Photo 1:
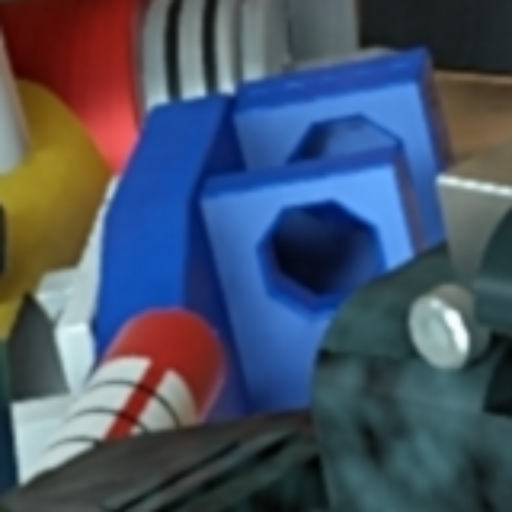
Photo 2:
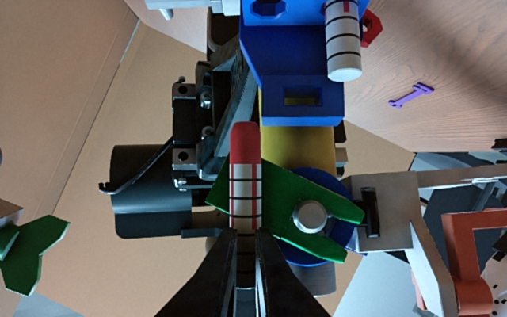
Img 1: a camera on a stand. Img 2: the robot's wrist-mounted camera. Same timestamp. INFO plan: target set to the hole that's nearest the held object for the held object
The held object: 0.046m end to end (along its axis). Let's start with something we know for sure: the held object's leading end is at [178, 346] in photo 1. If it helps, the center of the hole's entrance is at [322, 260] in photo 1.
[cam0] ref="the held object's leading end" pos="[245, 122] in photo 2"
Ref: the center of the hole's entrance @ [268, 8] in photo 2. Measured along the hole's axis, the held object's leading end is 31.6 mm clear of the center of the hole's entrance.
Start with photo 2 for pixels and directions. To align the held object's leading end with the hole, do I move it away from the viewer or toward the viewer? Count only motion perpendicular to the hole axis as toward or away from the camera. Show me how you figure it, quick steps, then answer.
Photo 2: leading end at [245, 122], hole at [268, 8]
Photo 1: leading end at [178, 346], hole at [322, 260]
Let g be the gap along the axis, d the offset away from photo 2's camera, and s the offset to the right in photo 2
s ≈ -6.9 mm
In photo 2 it looks 30.1 mm out along the axis: 0.85 g + 0.52 d + 0.02 s = 30.1
In photo 1 it looks -8.8 mm across the axis (right is positive): -0.88 d + 0.47 s = -8.8
Solving: g = 31.7 mm, d = 6.3 mm
Answer: Toward
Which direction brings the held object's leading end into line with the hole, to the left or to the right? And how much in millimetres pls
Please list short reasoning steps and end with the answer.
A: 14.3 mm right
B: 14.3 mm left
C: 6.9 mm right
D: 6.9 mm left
Leading end at [245, 122], hole at [268, 8]
Gap along the axis ≈ 31.6 mm
Pushed straight in, it lands at [245, 20]
Its miss has a component of 23.6 px to the left
Scale that way ≈ 3.41 px/mm
Offset = 23.6 / 3.41 = 6.9 mm
Answer: C
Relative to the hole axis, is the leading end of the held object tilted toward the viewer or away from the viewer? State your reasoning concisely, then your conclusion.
If it were straight, the held object would be seen about 76° from end-on
It's seen about 82° from end-on
Its tail end leans 82 - 76 = 6° away from the viewer, so its leading end points toward the viewer
Answer: Toward
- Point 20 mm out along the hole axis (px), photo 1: [293, 355]
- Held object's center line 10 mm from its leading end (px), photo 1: [145, 400]
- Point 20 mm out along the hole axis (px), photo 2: [269, 75]
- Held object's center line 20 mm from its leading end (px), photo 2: [245, 192]
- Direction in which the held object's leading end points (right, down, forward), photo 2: [0.00, -1.00, 0.04]
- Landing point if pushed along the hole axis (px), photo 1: [233, 197]
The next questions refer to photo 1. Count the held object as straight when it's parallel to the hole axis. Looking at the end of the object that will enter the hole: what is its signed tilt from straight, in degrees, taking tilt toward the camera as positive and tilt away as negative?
3°
